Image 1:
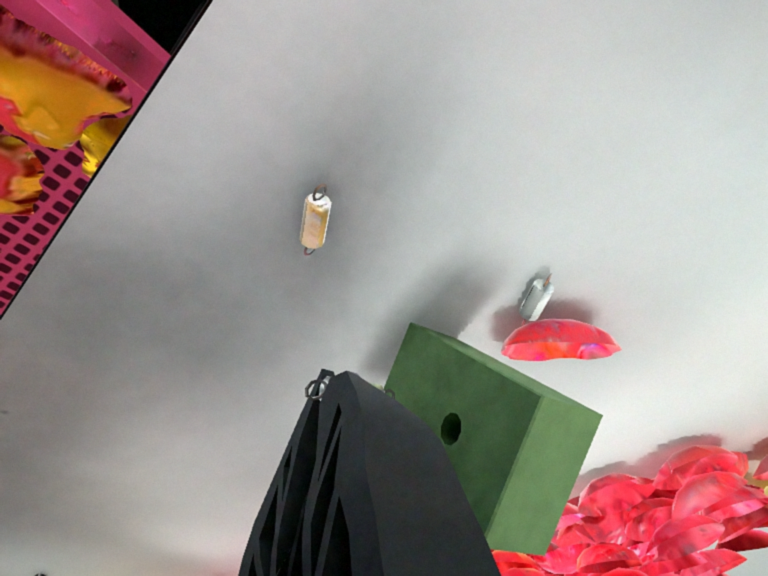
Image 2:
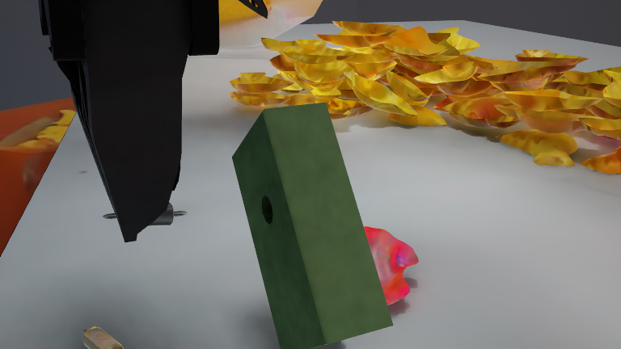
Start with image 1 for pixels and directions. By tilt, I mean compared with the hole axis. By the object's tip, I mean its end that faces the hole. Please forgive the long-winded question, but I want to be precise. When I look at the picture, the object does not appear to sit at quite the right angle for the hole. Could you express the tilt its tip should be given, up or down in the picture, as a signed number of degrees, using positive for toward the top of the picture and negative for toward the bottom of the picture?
-6°

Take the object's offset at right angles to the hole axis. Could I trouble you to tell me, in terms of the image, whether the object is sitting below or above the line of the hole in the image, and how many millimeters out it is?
Above, 3.7 mm

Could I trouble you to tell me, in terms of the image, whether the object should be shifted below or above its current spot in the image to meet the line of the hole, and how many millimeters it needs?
Below, 3.7 mm

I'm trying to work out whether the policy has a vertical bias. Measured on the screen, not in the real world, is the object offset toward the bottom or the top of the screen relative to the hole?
Top

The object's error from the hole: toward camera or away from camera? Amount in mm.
Toward camera, 6.1 mm.

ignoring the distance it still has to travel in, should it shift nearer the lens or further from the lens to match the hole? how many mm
further from the lens, 6.1 mm

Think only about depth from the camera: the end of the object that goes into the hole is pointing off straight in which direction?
Away from the camera
